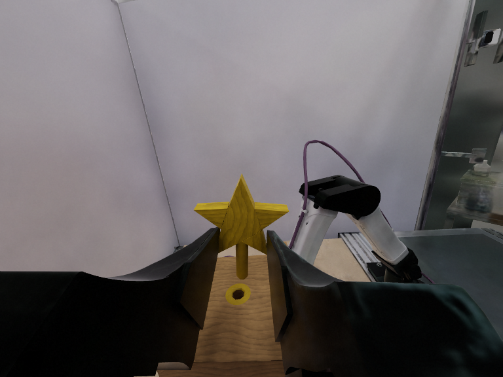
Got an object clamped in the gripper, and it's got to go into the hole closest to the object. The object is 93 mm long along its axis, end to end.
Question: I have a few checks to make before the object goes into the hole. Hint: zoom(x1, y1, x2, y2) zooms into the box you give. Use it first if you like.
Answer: zoom(200, 220, 310, 330)
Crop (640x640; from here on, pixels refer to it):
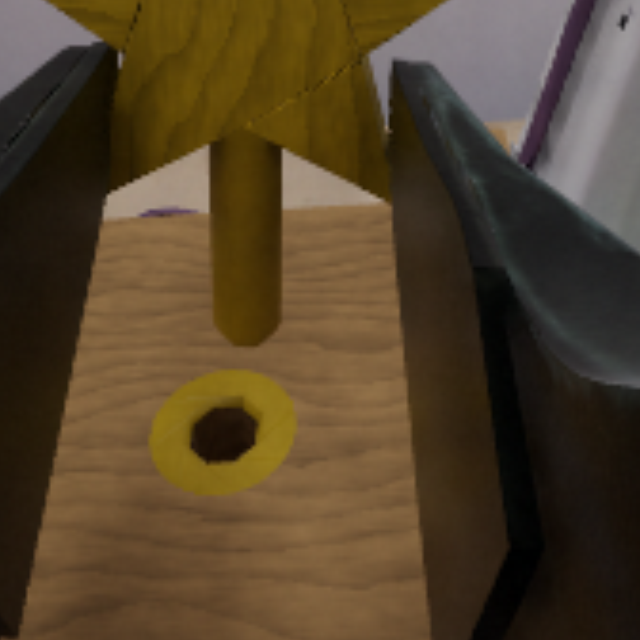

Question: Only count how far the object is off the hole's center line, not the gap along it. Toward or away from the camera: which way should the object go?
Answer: Away from the camera

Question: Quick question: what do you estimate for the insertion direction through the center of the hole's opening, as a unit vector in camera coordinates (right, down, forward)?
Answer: [0.10, 0.94, 0.32]

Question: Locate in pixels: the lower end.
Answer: (247, 326)

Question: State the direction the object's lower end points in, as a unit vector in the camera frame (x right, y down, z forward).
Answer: [-0.01, 0.93, 0.38]

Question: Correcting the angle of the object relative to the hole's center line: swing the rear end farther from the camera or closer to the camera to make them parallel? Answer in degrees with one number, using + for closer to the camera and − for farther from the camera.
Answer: -5

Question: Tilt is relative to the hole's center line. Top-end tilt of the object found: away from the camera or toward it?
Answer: The top end is tilted 5° toward the camera.

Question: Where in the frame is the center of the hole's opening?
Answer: (223, 428)

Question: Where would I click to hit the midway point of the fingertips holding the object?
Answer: (241, 39)

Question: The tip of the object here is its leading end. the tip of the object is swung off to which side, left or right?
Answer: left

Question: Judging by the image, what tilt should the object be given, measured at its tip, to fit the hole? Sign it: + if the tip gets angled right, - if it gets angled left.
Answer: 5°

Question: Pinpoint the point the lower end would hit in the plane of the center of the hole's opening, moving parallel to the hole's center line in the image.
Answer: (265, 458)

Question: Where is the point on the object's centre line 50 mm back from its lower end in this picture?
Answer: (244, 45)

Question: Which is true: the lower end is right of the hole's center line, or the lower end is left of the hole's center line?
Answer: Right

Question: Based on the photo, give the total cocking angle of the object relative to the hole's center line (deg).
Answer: 7°
